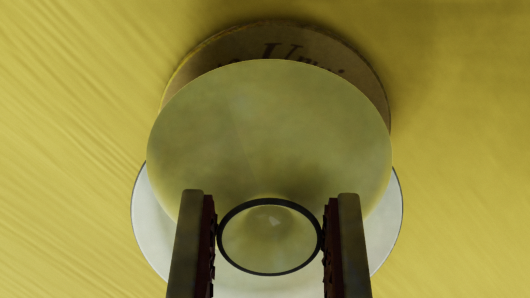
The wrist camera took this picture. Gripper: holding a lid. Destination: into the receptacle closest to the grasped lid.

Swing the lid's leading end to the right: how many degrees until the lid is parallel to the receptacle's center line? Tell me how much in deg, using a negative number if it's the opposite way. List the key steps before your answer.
Leading end at (269, 168)
30 mm back along its center line: (269, 237)
If it were straight, that would be at (271, 232)
The difference has a component of 1.9 px to the left
At about 3.83 px/mm, that's 1.9 / 3.83 = 0.5 mm
Its tail end leans asin(0.5 / 30) = 1° that way, so its leading end points to the right
=> -1
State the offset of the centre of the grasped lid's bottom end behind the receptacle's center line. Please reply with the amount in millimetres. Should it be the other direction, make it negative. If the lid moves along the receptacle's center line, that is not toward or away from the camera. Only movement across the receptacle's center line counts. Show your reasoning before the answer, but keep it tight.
Leading end at (269, 168), receptacle at (267, 222)
Gap along the axis ≈ 2.4 mm
Pushed straight in, it lands at (269, 164)
Its miss has a component of 58.4 px toward the viewer
Scale that way ≈ 2.51 px/mm
Offset = 58.4 / 2.51 = 23.3 mm
=> -23.3
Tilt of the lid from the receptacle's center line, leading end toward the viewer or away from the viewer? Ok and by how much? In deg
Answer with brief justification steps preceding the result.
If it were straight, the lid would be seen about 34° from end-on
It's seen about 37° from end-on
Its tail end leans 37 - 34 = 3° away from the viewer, so its leading end points toward the viewer
=> Toward, 3 degrees
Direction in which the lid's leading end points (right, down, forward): [0.00, -0.58, 0.82]
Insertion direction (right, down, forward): [-0.01, -0.53, 0.85]
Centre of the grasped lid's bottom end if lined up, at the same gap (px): (267, 227)
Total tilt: 4 degrees
